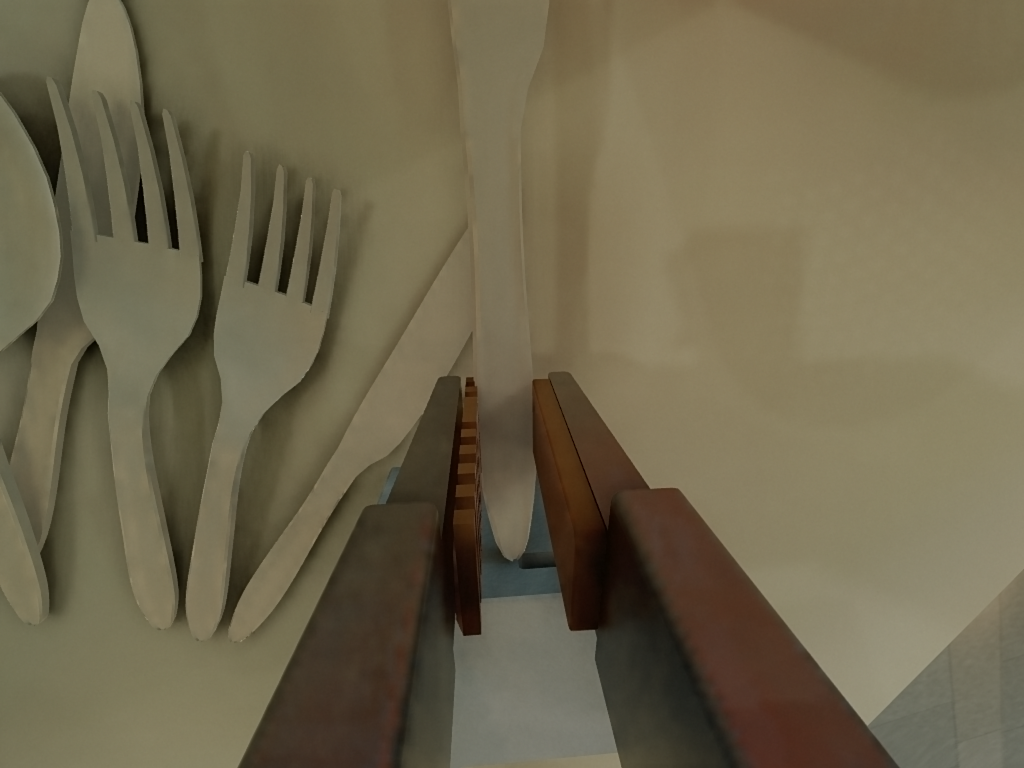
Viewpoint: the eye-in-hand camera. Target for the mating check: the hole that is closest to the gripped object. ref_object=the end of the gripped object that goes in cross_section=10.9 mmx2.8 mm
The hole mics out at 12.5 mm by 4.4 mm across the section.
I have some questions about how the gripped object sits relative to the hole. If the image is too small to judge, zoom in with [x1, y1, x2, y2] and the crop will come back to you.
[440, 360, 670, 590]
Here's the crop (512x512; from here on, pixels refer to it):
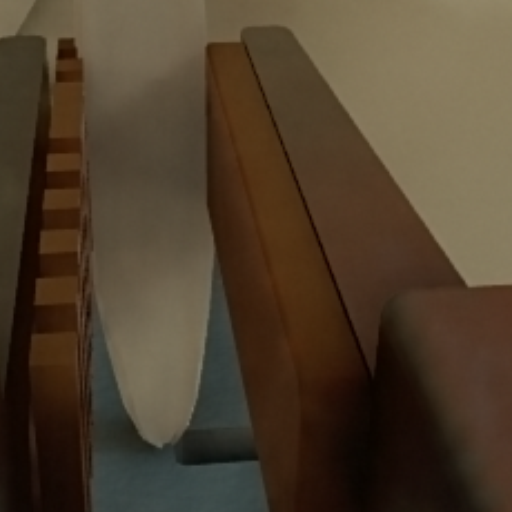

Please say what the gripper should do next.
Twist the gripped object 19.3 degrees clockwise, as seen from its tail end. Move the gripped object 7 mm right. Then guide it straight in.

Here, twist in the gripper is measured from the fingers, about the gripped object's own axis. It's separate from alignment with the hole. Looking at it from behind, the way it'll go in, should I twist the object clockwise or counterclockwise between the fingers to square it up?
clockwise

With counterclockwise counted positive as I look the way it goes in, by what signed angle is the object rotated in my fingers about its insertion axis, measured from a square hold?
19.1°

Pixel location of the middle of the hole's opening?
(241, 443)

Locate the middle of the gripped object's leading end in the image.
(162, 437)

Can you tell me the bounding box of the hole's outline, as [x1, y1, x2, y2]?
[172, 421, 314, 466]

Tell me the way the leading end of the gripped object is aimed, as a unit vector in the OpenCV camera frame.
[0.04, 0.94, 0.34]

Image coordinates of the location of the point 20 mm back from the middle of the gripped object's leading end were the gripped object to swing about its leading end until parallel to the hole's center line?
(154, 249)

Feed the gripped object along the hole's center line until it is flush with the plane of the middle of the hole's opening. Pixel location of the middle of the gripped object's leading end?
(162, 441)
